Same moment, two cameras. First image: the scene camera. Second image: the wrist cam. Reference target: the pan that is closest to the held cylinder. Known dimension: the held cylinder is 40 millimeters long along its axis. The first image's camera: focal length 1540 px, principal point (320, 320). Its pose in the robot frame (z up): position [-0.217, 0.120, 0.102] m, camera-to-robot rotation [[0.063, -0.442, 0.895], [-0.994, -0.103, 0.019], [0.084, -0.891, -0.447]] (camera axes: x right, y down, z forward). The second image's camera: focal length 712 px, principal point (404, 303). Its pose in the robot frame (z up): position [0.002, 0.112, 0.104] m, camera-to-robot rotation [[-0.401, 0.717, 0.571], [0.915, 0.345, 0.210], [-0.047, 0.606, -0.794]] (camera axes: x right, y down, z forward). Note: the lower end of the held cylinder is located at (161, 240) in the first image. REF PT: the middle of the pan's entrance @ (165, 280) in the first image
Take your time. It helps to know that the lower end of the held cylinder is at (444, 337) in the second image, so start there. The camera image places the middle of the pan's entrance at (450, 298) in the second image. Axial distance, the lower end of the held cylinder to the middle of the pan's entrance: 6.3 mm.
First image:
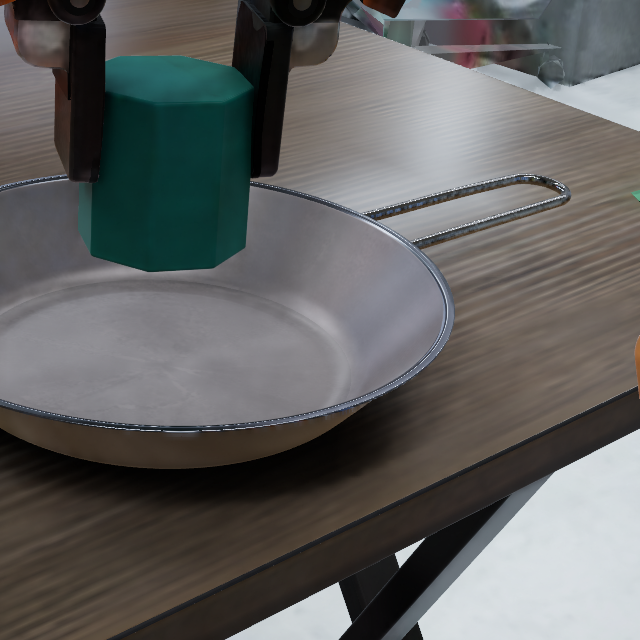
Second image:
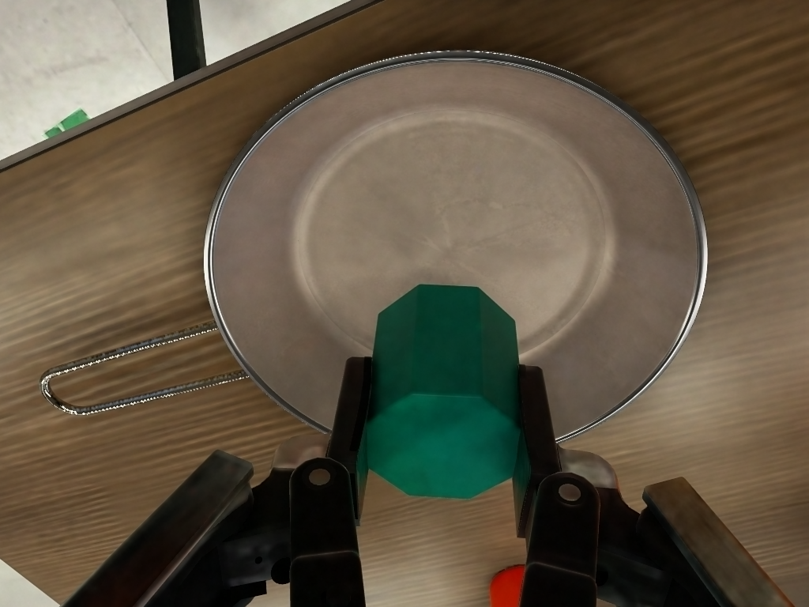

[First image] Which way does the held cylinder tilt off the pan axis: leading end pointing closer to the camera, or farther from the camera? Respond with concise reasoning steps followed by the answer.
If it were straight, the held cylinder would be seen about 66° from end-on
It's seen about 68° from end-on
Its tail end leans 68 - 66 = 2° farther from the camera, so its leading end points closer to the camera
Answer: Closer

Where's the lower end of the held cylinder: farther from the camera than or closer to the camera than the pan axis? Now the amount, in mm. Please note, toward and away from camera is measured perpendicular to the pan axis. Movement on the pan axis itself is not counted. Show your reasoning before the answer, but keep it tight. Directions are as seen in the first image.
The first image: leading end at (161, 240), pan at (165, 280)
The second image: leading end at (444, 337), pan at (450, 298)
Let g be the gap along the axis, d the offset away from the first image's camera, and s the offset to the right in the first image
s ≈ -1.2 mm
In the first image it looks 9.5 mm out along the axis: 0.9 g + 0.43 d = 9.5
In the second image it looks 10.7 mm out along the axis: 0.6 g + 0.76 d - 0.25 s = 10.7
Solving: g = 6.5 mm, d = 8.6 mm
Answer: Farther, 8.6 mm
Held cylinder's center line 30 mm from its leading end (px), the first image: (167, 119)
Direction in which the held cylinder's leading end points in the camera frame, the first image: [-0.08, 0.90, 0.42]
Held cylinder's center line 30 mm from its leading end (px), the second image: (443, 418)
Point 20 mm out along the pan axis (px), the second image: (451, 345)
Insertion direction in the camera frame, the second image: [0.05, -0.61, 0.79]
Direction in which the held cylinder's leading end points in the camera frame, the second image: [0.06, -0.63, 0.78]
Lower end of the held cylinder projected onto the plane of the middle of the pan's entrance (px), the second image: (445, 323)
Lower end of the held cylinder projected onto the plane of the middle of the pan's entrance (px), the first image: (160, 264)
